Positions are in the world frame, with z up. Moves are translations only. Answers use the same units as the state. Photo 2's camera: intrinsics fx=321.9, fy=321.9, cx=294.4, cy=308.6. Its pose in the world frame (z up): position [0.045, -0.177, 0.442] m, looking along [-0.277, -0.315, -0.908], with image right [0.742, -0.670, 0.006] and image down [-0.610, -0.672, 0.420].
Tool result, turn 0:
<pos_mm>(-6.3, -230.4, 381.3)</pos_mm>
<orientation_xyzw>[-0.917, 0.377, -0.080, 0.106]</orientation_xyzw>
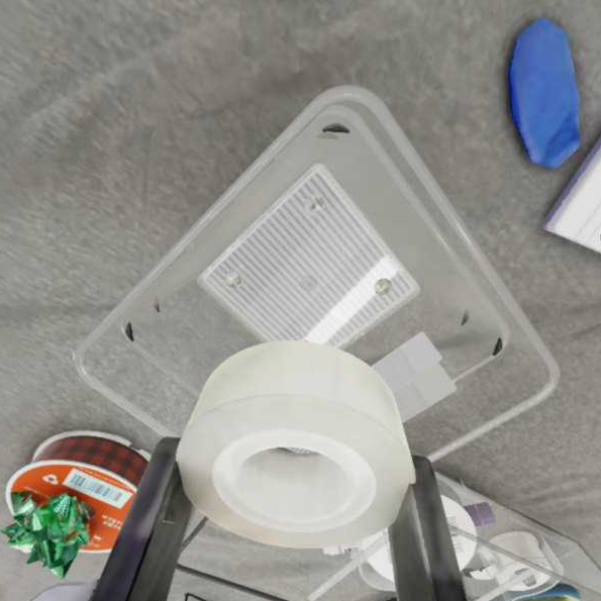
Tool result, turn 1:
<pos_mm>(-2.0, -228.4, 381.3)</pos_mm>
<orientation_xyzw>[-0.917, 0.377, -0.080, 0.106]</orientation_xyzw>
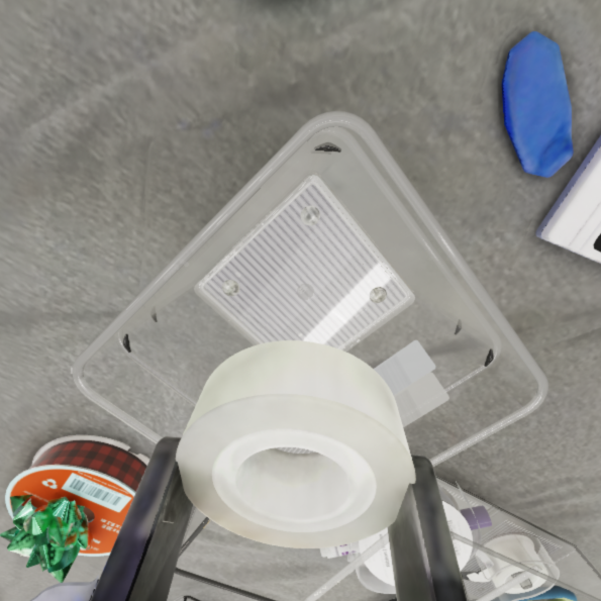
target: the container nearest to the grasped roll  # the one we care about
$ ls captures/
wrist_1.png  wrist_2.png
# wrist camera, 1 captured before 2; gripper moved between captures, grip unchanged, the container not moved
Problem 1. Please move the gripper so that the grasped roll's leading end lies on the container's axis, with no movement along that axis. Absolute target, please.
(6.1, -226.6, 381.3)
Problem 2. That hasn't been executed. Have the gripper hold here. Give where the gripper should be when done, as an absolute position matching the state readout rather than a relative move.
(-2.0, -228.4, 381.3)
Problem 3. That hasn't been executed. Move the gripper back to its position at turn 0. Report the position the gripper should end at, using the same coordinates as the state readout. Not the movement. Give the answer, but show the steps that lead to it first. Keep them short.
Now at (-2.0, -228.4, 381.3)
Move by (-4.3, -2.0, 0.0)
x: -2.0 - 4.3 = -6.3
y: -228.4 - 2.0 = -230.4
z: 381.3 + 0.0 = 381.3
=> (-6.3, -230.4, 381.3)
